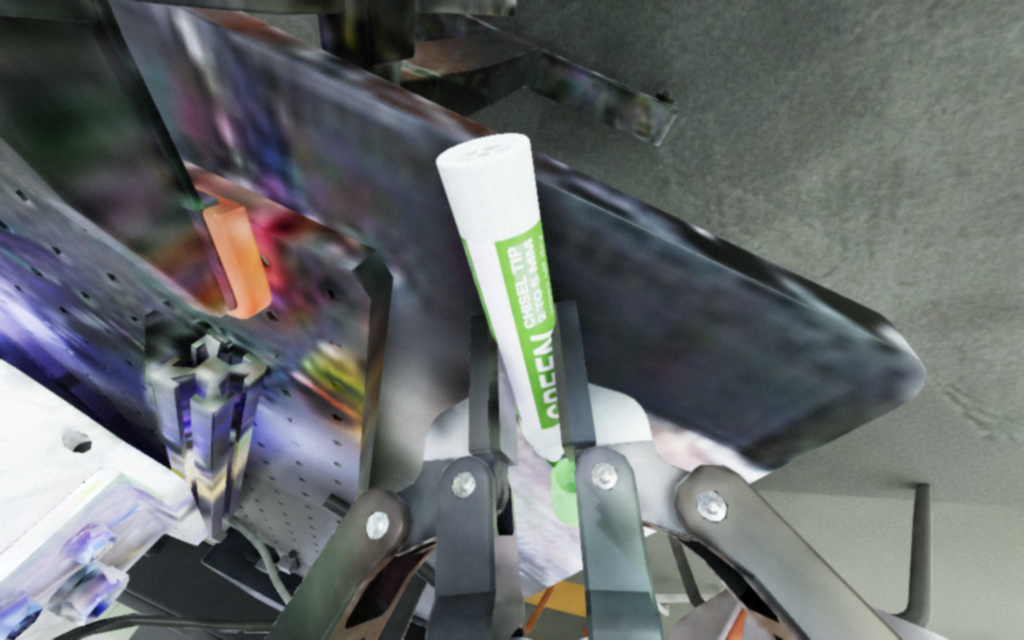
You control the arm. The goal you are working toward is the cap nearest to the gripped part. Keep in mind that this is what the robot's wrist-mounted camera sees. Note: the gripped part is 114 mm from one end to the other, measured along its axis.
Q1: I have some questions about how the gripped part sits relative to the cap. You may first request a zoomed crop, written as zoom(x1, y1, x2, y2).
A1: zoom(490, 410, 600, 520)
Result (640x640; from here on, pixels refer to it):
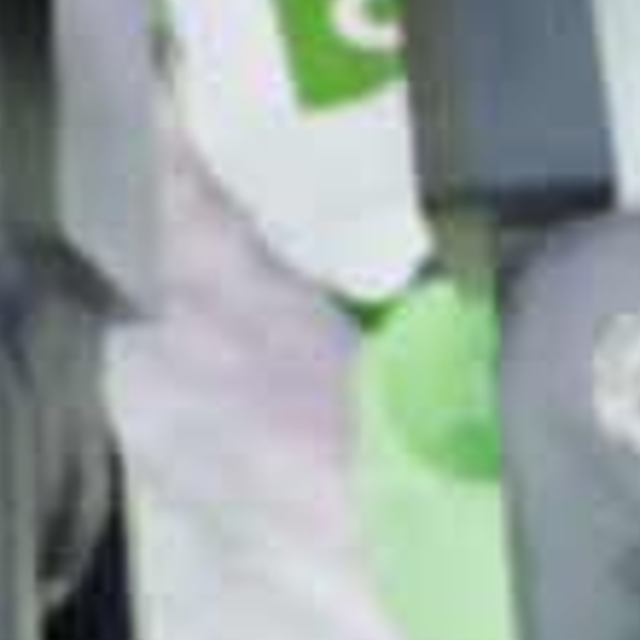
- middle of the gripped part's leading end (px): (371, 301)
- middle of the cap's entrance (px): (479, 386)
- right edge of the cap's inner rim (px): (580, 385)
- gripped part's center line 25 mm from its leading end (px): (318, 75)
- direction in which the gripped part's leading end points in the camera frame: [0.20, 0.76, 0.61]
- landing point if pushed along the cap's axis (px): (379, 383)
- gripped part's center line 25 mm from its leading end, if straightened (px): (350, 62)
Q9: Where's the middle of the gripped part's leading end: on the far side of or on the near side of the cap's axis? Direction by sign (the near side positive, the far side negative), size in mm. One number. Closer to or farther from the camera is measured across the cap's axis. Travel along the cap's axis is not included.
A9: -0.3
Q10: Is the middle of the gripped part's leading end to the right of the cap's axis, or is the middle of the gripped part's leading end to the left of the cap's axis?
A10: left
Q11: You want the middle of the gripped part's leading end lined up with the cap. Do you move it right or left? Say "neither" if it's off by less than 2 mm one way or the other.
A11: right
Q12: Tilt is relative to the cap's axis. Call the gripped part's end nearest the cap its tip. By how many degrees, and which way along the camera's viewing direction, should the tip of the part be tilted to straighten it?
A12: 2° toward the camera
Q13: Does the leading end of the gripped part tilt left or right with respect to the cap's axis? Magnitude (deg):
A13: right, 4°
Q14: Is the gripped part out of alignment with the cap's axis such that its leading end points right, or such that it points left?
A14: right
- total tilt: 5°
